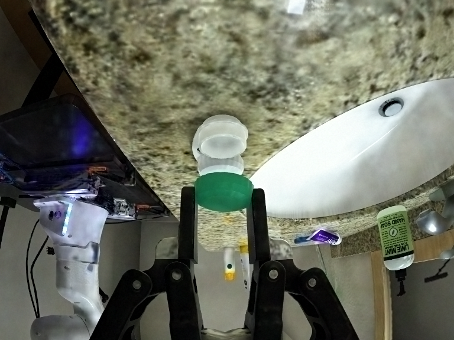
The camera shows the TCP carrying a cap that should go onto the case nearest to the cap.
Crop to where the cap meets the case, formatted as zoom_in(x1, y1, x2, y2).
zoom_in(140, 120, 260, 240)
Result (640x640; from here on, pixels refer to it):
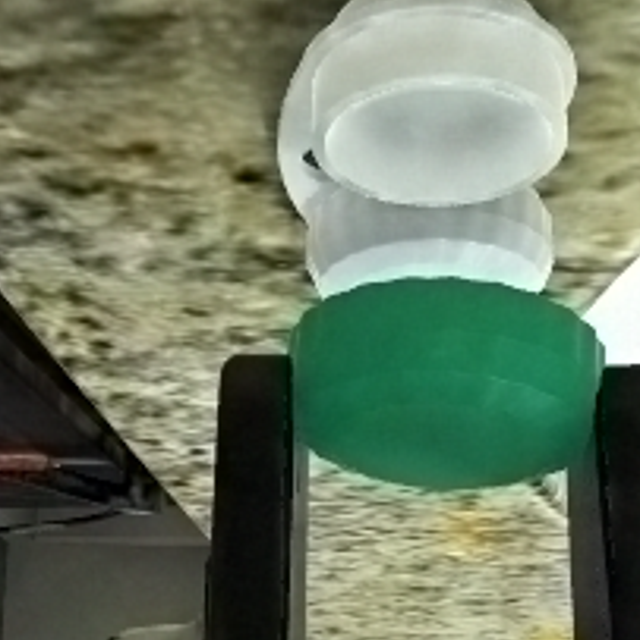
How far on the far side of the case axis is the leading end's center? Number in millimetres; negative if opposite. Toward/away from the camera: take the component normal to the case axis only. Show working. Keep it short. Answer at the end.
Leading end at (446, 355), case at (439, 147)
Gap along the axis ≈ 21.9 mm
Pushed straight on, it lands at (441, 166)
Its miss has a component of 19.2 px to the far side
Scale that way ≈ 4.7 px/mm
Offset = 19.2 / 4.7 = 4.1 mm
=> 4.1
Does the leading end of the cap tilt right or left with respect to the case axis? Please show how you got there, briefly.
Leading end at (446, 355)
10 mm back along its center line: (442, 447)
If it were straight, that would be at (449, 451)
The difference has a component of 7.4 px left
At about 10.33 px/mm, that's 7.4 / 10.33 = 0.7 mm
Its tail end leans asin(0.7 / 10) = 4° that way, so its leading end points right
=> right
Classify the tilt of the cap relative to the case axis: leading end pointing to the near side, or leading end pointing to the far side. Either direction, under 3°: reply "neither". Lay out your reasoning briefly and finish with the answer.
If it were straight, the cap would be seen about 69° from end-on
It's seen about 63° from end-on
Its tail end leans 69 - 63 = 6° to the near side, so its leading end points to the far side
=> far side
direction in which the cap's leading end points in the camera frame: [0.04, -0.85, 0.52]
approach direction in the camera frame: [-0.03, -0.91, 0.42]
